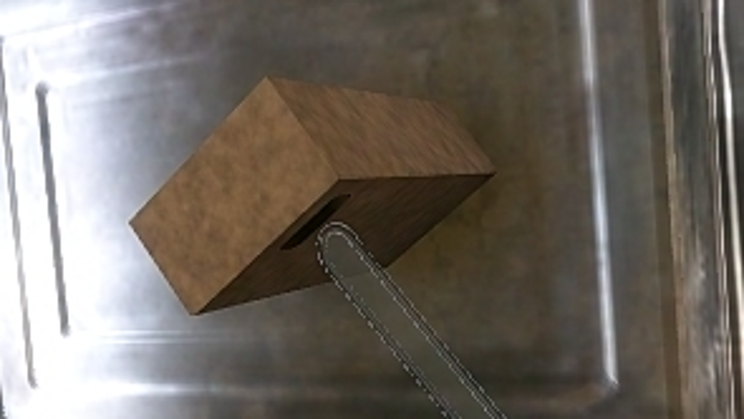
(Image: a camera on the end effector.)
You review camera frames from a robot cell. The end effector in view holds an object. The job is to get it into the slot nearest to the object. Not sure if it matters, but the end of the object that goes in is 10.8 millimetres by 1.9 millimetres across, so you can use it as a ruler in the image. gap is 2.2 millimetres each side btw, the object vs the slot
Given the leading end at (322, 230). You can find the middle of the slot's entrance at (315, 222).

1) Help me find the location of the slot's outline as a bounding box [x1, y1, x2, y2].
[275, 193, 355, 251]

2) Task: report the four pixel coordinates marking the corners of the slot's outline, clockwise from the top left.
(275, 251), (335, 195), (355, 193), (296, 247)

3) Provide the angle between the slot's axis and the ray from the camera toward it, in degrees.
74°

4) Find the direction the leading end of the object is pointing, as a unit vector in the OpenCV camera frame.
[-0.65, -0.75, 0.13]

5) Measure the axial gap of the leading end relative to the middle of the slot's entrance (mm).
1.8 mm

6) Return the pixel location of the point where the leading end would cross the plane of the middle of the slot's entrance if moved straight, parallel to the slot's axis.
(316, 222)

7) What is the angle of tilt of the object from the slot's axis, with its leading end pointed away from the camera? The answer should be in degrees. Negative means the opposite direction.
-1

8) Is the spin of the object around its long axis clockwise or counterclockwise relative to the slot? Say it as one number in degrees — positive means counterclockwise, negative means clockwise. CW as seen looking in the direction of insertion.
24

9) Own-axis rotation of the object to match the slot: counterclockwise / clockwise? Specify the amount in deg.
Clockwise, 24°

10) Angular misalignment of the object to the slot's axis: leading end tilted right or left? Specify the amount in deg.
Left, 5°

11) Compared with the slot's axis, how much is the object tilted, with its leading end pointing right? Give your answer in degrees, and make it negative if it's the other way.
-5

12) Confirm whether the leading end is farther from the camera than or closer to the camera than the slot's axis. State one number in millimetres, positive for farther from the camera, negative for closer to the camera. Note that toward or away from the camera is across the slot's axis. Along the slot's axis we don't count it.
-0.1
